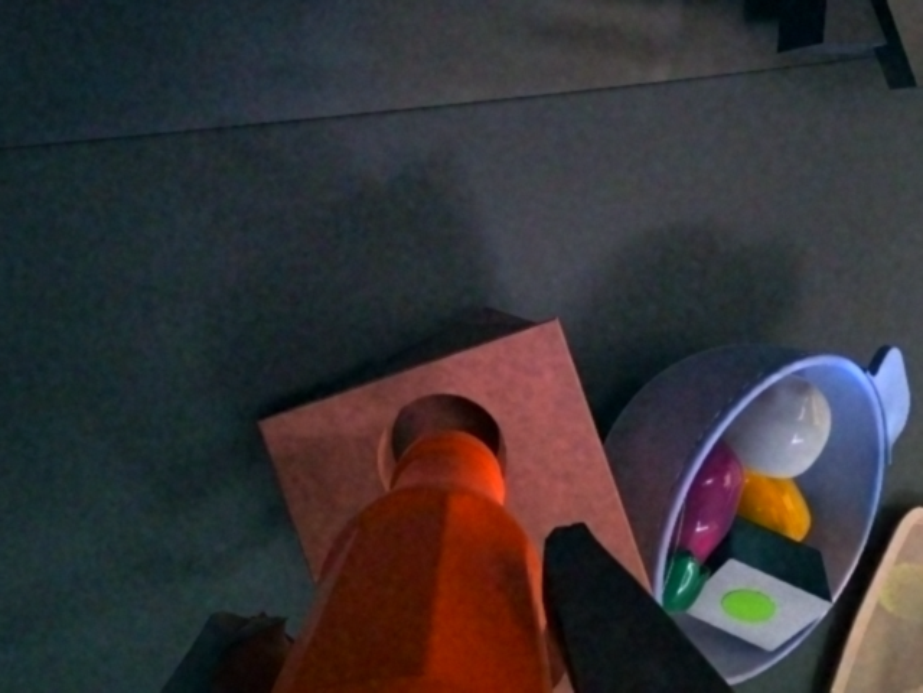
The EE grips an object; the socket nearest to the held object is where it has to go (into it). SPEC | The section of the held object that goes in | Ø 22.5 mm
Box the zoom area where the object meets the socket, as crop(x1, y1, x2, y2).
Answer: crop(150, 203, 640, 693)
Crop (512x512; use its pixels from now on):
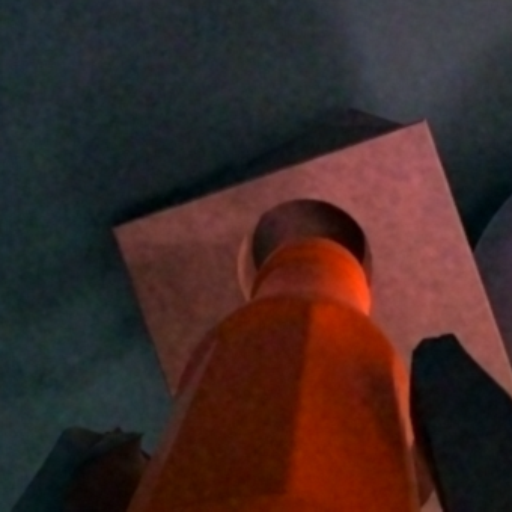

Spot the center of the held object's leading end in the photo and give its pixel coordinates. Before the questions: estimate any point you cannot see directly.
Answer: (311, 287)

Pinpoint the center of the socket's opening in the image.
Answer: (305, 266)

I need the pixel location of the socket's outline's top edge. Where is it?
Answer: (305, 198)

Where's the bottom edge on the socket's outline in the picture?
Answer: (305, 334)

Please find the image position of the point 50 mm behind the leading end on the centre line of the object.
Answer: (283, 483)

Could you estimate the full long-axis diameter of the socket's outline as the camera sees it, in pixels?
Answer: 135 px

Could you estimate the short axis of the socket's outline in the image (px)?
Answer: 134 px

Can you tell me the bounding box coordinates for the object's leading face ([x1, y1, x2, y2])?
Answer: [257, 235, 366, 338]

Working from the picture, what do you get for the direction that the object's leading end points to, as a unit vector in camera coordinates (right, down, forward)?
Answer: [0.04, -0.18, 0.98]

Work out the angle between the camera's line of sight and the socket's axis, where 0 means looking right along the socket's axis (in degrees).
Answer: 11°

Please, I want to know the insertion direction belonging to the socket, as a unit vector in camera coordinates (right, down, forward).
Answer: [0.00, 0.00, 1.00]

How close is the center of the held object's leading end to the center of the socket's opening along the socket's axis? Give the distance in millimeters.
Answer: Can't tell exactly when looking along the axis: probably 10 to 24 mm. A look from the side would settle it.

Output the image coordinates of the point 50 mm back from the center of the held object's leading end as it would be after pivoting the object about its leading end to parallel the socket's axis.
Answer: (300, 398)

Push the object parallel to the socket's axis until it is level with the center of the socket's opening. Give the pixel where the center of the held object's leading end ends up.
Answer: (313, 269)

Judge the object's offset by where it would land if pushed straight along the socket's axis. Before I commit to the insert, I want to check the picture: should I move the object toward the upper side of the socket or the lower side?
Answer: Move it toward the upper side in the picture.

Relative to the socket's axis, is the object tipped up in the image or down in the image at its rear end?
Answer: Down

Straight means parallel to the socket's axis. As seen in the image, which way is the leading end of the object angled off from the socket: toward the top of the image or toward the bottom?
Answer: top

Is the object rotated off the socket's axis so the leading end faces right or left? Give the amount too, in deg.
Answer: Right, 2°

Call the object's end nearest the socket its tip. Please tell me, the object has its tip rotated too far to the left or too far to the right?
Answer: Too far to the right.

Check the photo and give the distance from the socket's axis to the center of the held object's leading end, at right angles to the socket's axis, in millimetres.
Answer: 1.9 mm
